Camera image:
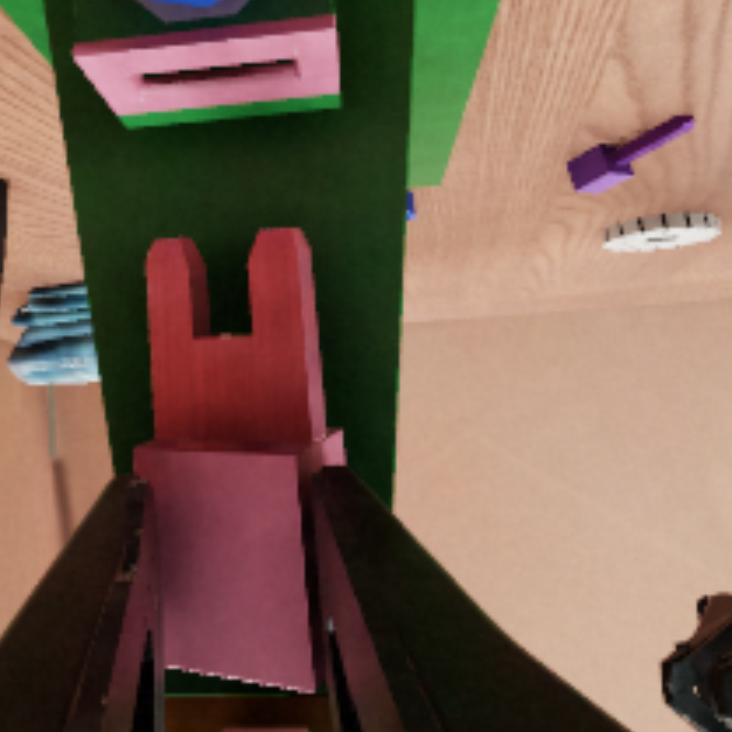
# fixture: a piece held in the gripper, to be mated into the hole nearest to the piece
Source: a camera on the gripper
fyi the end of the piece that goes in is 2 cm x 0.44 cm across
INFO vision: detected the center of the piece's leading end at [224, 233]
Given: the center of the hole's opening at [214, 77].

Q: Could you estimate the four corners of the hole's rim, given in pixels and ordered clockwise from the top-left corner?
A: [131, 77], [293, 59], [296, 77], [141, 93]
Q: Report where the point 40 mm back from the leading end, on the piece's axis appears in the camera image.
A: [249, 599]
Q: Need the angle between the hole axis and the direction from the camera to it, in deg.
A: 67°
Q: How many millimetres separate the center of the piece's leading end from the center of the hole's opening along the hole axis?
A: 21 mm
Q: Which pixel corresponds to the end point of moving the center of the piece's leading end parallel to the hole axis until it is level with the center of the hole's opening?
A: [216, 71]
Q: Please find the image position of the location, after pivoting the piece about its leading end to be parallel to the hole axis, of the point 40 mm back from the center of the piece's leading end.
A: [242, 619]
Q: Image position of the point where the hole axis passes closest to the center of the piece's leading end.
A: [222, 237]
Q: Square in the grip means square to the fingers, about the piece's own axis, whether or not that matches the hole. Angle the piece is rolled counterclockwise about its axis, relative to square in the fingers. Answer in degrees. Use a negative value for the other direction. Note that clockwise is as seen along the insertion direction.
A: +28
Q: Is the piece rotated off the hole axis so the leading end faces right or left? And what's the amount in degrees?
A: Left, 1°
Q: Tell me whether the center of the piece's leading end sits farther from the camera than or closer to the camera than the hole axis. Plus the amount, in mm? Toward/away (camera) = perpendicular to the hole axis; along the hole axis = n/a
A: Closer, 2 mm
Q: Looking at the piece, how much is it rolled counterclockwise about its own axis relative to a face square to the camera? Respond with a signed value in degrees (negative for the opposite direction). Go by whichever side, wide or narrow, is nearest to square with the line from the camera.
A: +27
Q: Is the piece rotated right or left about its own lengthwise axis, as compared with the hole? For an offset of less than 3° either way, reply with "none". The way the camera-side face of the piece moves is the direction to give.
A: Left
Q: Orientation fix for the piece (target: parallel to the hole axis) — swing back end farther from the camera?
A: No
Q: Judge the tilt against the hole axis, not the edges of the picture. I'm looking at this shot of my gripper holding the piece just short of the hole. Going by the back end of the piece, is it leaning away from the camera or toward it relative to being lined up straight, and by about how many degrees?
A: Away from the camera, 10°
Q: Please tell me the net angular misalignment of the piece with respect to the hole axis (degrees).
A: 10°
